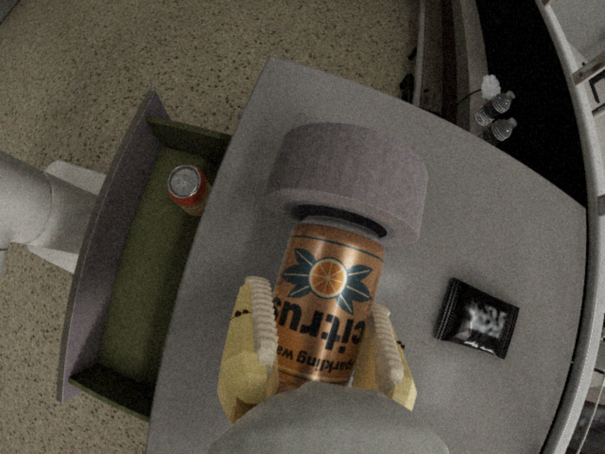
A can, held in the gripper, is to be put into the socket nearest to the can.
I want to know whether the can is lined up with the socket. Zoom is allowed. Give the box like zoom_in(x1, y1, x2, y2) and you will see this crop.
zoom_in(210, 130, 510, 430)
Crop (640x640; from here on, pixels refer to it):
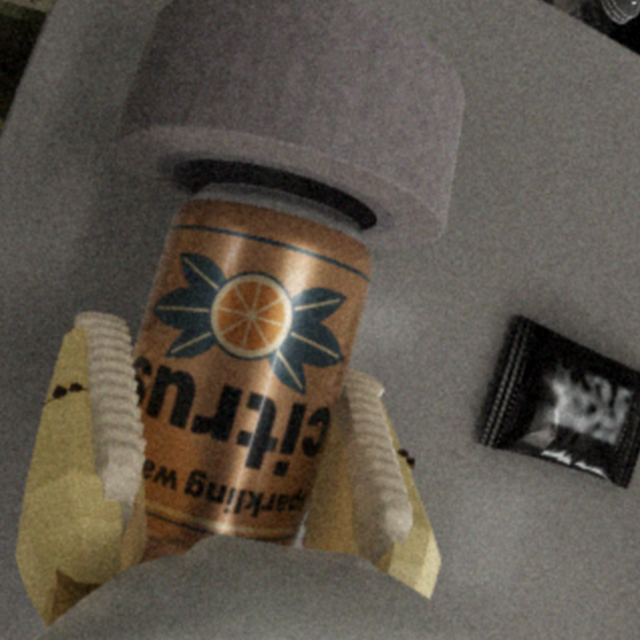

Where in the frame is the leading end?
x=281, y=211

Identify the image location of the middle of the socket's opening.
x=274, y=199

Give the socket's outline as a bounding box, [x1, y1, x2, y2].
[173, 159, 377, 232]

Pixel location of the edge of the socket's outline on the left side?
x=173, y=174

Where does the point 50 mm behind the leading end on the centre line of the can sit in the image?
x=239, y=364

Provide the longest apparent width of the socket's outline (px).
210 px

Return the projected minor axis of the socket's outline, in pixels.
52 px

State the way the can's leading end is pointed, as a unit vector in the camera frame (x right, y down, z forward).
[0.27, -0.94, 0.19]

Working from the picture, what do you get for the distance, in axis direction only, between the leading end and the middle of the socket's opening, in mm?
2 mm

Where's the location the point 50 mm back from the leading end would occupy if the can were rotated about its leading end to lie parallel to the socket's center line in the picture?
x=240, y=364

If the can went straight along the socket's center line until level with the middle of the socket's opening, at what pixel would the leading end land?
x=283, y=204

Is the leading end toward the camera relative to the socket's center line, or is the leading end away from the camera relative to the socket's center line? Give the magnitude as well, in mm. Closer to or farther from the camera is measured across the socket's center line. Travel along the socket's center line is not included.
Can't tell exactly from this view: probably between 6 mm toward and 6 mm away. I'd look again from closer, or from another side.

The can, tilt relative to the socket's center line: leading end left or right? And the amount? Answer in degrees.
0 degrees
